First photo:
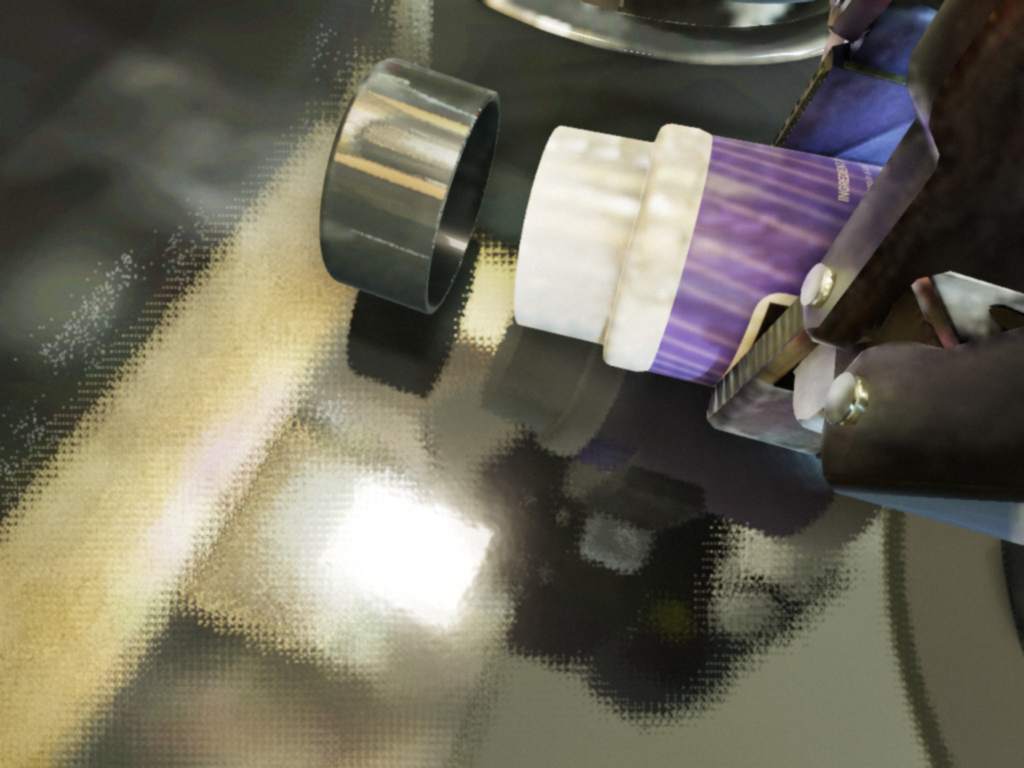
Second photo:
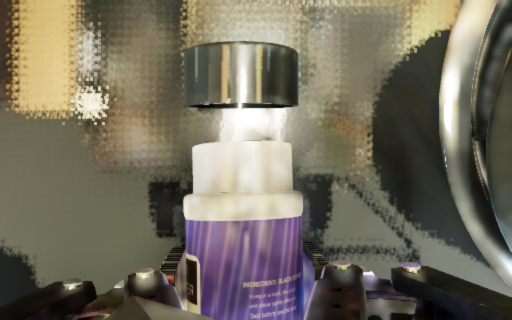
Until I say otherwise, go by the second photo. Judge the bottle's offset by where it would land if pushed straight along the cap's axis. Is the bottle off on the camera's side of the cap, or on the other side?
the camera's side

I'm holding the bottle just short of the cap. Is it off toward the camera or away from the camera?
It's off toward the camera.

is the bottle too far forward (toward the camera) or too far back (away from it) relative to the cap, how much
too far forward, 1.8 mm

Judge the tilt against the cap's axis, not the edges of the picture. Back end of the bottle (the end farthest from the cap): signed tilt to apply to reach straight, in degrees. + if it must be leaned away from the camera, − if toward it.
9°

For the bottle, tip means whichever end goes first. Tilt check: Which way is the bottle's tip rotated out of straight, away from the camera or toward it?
The tip is rotated 9° away from the camera.
